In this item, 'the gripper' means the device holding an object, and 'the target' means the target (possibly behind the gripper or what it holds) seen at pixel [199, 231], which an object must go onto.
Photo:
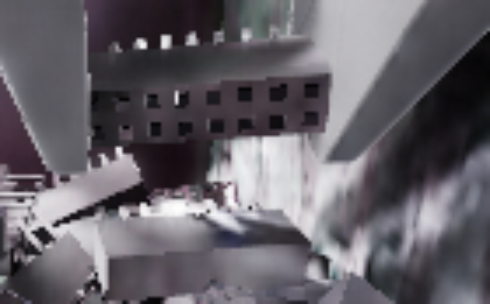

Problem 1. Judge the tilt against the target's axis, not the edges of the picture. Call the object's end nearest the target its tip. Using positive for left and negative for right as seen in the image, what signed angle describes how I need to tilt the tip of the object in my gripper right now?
7°

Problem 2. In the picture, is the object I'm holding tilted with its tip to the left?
No

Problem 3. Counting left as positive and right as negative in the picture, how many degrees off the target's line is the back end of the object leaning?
7°

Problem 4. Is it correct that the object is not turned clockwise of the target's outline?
No

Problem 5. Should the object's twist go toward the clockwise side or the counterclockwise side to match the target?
counterclockwise

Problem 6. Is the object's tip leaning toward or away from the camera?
It's leaning away from the camera.

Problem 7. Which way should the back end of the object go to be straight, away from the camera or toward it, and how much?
Away from the camera, 10 degrees.

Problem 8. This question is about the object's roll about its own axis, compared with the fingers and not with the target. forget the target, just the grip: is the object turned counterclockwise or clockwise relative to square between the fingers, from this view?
clockwise

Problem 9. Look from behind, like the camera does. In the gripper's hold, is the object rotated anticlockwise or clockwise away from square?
It's rotated clockwise by 12 degrees.
